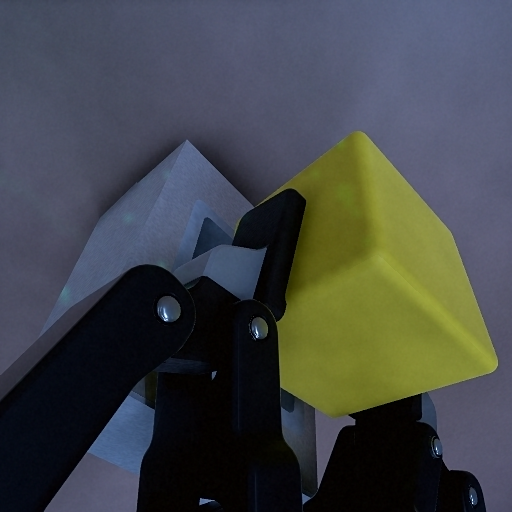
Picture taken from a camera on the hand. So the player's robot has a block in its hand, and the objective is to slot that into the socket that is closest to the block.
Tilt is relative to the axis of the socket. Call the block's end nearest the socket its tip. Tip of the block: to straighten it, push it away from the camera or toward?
Toward
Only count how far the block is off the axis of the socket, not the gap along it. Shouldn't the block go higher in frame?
Yes
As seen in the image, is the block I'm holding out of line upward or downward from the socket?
downward
